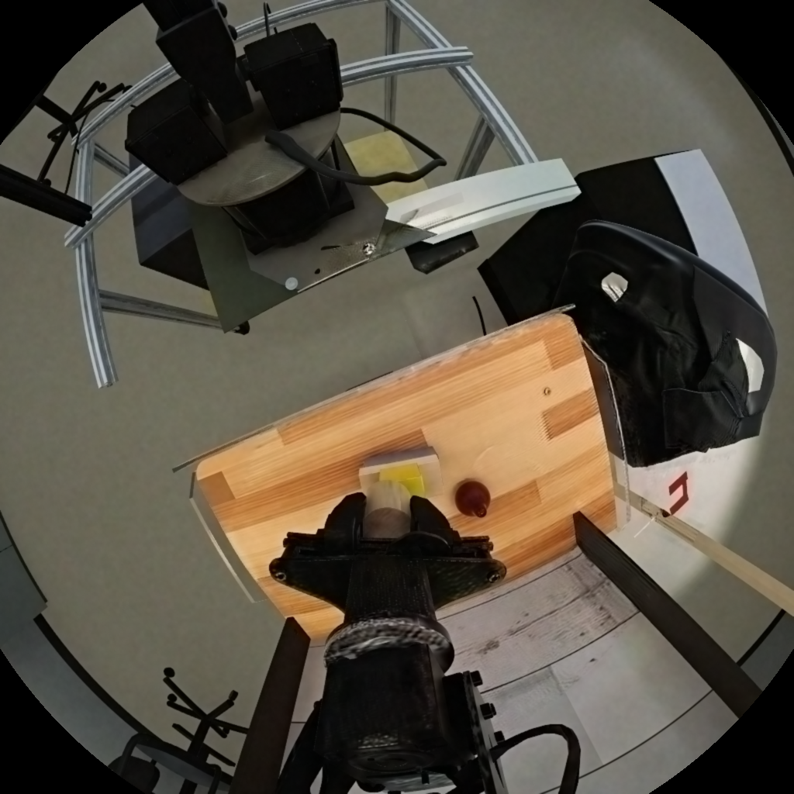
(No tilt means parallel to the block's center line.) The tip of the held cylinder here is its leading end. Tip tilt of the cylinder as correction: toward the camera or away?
As correction, the tip should be tilted 9° away from the camera.

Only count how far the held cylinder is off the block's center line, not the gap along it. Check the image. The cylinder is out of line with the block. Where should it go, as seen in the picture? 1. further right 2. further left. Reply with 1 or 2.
1

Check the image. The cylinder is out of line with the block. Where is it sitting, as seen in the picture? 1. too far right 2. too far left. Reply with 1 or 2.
2

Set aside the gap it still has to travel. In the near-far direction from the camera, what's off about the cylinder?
It's too near the camera.

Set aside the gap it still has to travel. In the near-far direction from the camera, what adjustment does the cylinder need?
Move it farther from the camera.
